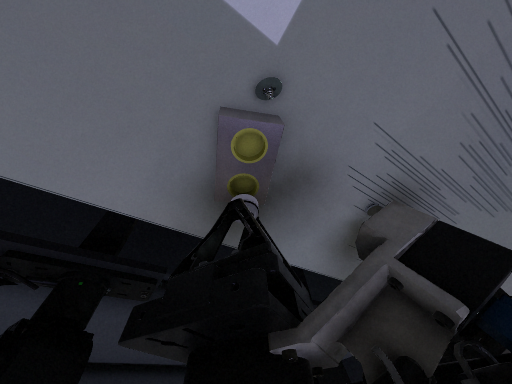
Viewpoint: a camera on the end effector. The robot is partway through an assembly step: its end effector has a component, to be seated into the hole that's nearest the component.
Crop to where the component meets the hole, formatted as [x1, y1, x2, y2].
[190, 130, 290, 230]
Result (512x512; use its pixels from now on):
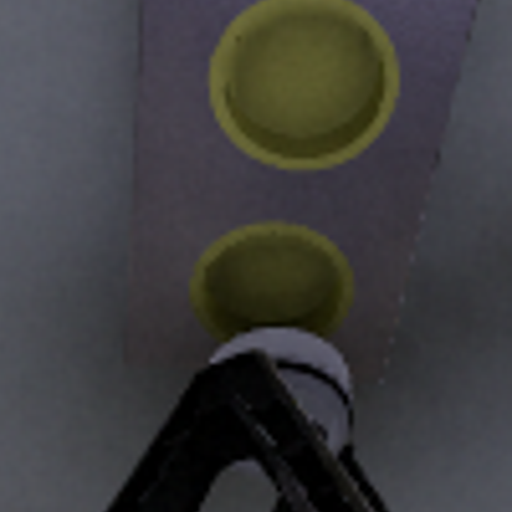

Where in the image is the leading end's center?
(276, 382)

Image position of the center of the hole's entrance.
(272, 293)

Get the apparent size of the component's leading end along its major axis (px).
145 px

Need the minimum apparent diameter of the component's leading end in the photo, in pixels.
108 px

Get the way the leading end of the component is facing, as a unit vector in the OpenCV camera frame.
[-0.06, -0.61, 0.79]

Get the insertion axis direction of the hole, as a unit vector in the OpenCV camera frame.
[-0.09, -0.60, 0.80]

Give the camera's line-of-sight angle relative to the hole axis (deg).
35.4°

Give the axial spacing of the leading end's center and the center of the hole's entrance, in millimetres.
20.1 mm

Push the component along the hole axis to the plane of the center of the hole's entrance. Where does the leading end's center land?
(273, 318)

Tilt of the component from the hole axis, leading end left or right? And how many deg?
Right, 1.5°

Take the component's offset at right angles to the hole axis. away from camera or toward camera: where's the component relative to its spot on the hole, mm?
away from camera, 6.3 mm
